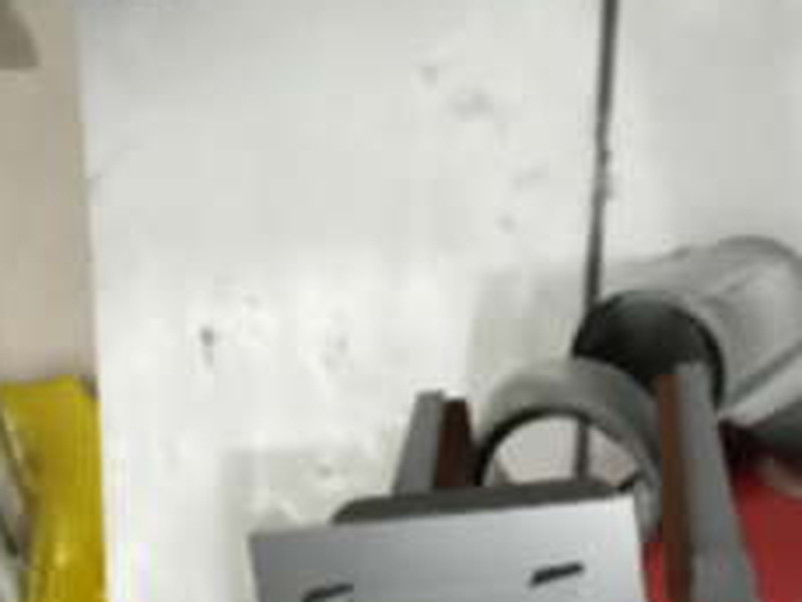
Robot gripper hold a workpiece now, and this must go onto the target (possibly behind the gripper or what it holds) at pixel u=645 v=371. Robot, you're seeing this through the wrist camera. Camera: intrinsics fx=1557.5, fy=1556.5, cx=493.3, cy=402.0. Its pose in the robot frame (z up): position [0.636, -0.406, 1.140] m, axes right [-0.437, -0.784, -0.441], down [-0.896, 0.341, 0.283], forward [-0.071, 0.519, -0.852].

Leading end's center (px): (571, 438)
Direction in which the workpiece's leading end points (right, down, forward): [0.09, -0.37, 0.93]
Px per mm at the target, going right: 6.3
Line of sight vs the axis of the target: 26.4°
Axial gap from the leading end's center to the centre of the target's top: 17.7 mm
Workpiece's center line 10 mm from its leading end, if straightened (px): (542, 461)
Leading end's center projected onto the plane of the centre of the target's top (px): (618, 403)
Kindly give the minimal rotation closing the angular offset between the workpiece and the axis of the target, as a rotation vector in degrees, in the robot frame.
[-16, 13, 0]
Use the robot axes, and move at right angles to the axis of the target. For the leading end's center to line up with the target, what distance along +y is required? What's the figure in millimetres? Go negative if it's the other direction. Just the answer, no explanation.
-6.4
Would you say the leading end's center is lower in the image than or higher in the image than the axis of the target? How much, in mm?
Lower, 5.6 mm
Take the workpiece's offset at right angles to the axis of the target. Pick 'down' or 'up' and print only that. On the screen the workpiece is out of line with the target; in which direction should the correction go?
up
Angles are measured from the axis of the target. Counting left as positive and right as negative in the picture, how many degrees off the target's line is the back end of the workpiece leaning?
-20.7°
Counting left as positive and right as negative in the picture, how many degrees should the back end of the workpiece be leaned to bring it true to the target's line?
20.7°
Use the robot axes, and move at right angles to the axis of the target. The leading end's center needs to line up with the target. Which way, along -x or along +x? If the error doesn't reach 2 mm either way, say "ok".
+x
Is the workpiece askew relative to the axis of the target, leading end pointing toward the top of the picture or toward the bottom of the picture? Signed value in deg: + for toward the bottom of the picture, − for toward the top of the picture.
-3.3
